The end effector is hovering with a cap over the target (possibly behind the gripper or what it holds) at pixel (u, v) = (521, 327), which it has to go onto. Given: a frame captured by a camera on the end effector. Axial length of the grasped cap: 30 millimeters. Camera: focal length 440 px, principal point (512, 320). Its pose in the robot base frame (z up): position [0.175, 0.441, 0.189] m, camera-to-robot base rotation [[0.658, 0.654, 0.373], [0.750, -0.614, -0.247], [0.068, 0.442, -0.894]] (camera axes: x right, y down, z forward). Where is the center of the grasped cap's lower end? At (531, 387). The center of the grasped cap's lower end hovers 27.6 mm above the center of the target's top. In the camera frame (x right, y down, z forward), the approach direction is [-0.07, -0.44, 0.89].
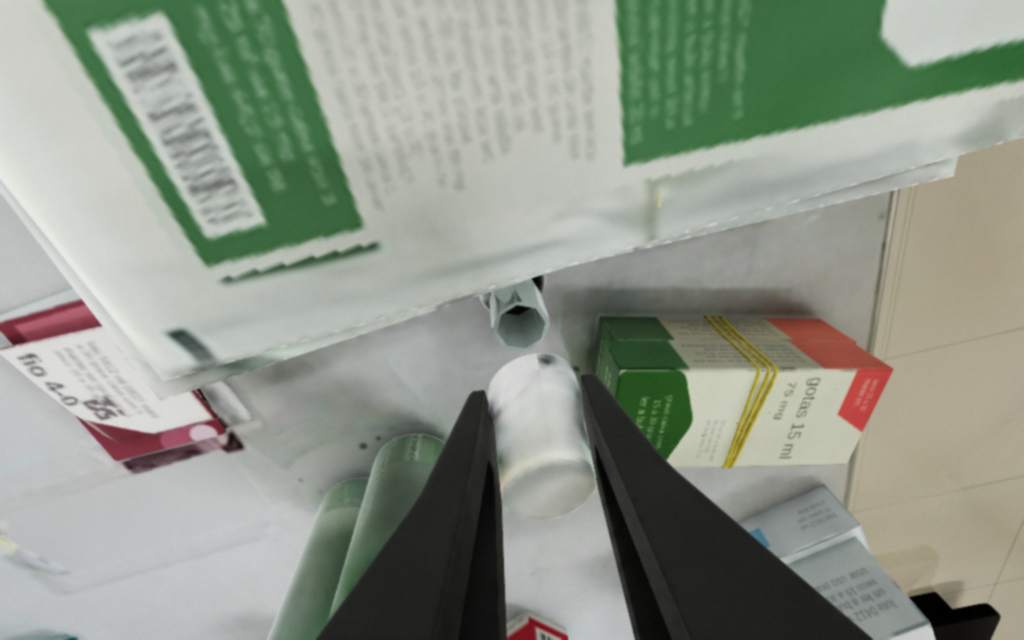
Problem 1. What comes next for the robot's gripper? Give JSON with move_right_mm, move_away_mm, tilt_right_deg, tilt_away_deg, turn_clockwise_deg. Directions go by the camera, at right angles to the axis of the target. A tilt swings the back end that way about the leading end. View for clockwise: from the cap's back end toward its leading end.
{"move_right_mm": 0.2, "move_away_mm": -2.0, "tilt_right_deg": 1, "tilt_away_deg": -6, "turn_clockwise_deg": 0}
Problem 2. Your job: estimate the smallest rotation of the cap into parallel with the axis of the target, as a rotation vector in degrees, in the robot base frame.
[-4, -5, 0]
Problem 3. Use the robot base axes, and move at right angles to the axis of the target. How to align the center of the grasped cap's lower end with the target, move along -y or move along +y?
+y
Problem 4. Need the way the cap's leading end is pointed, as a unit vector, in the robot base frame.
[-0.08, 0.07, -0.99]
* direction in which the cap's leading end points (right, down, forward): [-0.07, -0.53, 0.84]
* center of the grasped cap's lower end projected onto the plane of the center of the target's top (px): (521, 333)
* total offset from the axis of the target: 2.1 mm
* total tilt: 6°
